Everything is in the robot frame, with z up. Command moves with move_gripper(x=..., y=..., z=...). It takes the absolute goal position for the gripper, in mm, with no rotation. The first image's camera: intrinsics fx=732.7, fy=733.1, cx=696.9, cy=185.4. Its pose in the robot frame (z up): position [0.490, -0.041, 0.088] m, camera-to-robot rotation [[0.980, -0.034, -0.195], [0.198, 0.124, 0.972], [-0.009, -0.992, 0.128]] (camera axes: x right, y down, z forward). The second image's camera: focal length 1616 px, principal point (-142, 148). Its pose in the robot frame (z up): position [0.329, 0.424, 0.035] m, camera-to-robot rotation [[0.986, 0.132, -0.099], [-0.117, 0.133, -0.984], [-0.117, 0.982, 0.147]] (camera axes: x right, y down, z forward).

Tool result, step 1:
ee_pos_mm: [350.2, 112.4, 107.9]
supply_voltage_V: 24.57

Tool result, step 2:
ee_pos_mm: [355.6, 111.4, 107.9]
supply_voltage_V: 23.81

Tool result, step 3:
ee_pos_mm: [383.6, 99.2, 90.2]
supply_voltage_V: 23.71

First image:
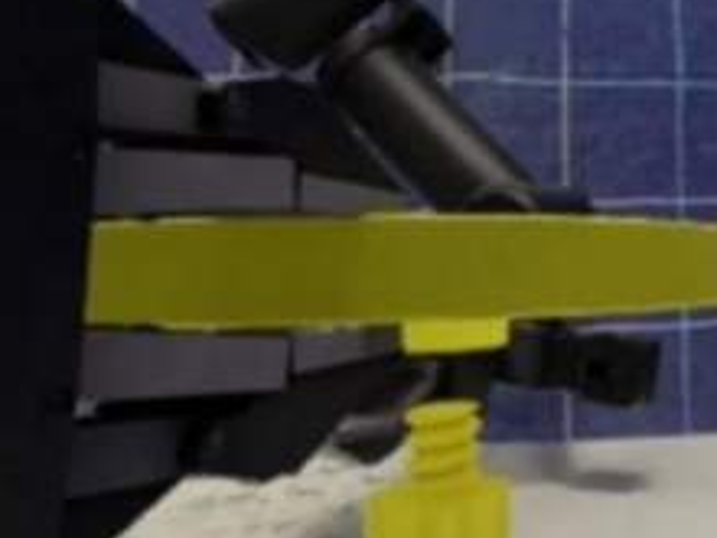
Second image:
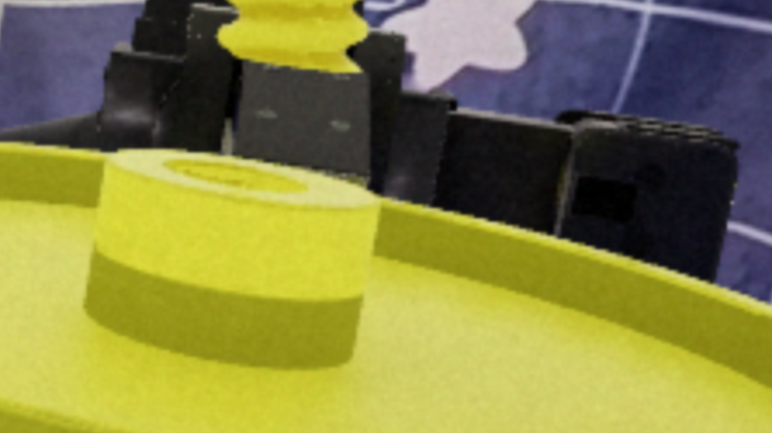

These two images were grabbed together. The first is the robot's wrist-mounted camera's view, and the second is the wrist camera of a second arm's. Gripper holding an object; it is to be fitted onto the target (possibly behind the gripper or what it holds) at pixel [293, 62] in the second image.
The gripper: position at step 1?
[350.2, 112.4, 107.9]
